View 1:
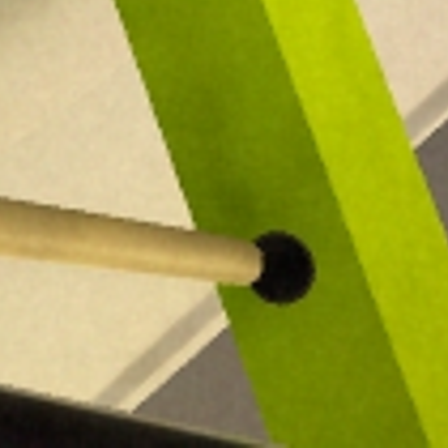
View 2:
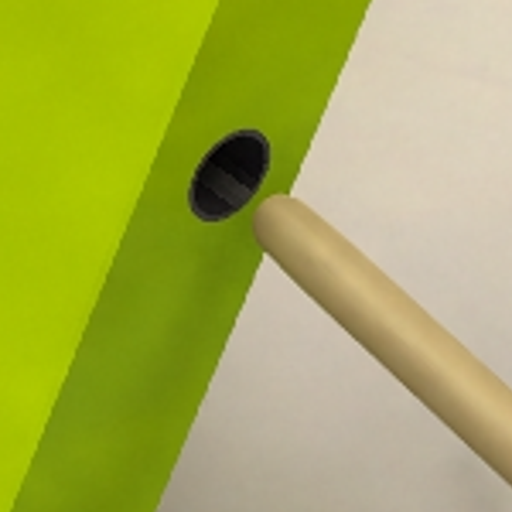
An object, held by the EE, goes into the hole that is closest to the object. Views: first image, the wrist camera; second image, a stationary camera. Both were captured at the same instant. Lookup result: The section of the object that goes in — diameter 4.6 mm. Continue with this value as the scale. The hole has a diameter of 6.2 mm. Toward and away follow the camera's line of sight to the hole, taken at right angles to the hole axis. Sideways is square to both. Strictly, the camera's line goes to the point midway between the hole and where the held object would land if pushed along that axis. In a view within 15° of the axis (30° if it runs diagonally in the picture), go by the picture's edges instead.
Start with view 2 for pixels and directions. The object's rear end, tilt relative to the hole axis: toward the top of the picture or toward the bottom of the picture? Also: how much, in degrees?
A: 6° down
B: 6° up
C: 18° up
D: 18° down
A
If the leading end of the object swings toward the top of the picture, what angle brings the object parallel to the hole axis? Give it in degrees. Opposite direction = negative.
-6
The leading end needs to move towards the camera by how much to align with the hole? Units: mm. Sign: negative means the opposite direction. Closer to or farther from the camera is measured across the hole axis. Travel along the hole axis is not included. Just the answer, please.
2
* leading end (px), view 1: (246, 262)
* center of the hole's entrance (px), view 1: (279, 267)
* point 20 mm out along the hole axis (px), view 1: (210, 278)
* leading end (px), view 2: (269, 213)
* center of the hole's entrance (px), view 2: (229, 175)
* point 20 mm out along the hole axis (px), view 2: (432, 324)
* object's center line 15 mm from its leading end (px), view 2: (410, 343)
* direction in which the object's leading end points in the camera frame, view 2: [-0.68, -0.59, 0.44]
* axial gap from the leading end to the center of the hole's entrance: 3 mm
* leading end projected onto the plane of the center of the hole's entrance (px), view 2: (242, 192)
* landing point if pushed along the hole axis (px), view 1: (256, 261)
